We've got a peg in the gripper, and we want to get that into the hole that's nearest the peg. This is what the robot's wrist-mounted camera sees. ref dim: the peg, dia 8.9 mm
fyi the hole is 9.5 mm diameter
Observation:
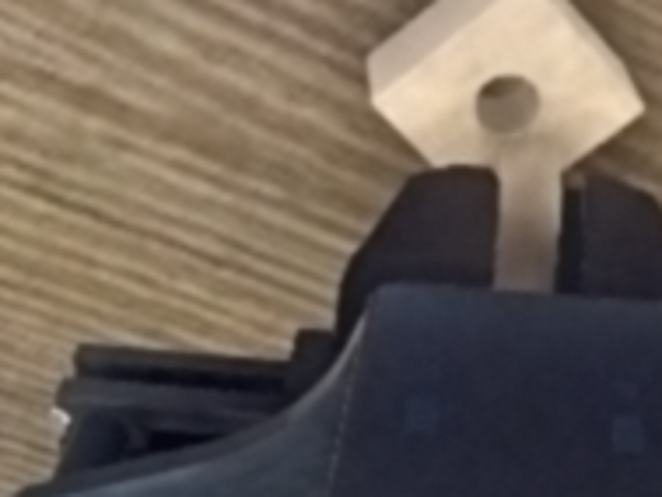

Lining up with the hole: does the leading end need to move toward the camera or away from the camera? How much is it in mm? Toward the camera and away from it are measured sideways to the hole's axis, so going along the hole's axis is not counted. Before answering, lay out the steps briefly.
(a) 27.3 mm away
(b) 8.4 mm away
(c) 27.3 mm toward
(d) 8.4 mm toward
Leading end at x=531, y=156, hole at x=507, y=106
Gap along the axis ≈ 1.7 mm
Pushed straight in, it lands at x=529, y=151
Its miss has a component of 49.6 px away from the camera
Scale that way ≈ 5.9 px/mm
Offset = 49.6 / 5.9 = 8.4 mm
Answer: d

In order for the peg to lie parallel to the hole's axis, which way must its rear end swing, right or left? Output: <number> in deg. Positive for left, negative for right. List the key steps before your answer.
Leading end at x=531, y=156
30 mm back along its center line: x=524, y=268
If it were straight, that would be at x=564, y=257
The difference has a component of 41.3 px left
At about 7.48 px/mm, that's 41.3 / 7.48 = 5.5 mm
Its rear end leans asin(5.5 / 30) = 11° that way, so its leading end points right
Answer: -11

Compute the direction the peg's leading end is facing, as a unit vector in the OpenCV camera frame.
[0.09, -0.52, 0.85]

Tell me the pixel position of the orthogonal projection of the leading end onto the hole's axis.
x=509, y=111

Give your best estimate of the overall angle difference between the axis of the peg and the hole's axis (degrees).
11°

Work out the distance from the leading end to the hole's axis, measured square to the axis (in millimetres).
8.5 mm
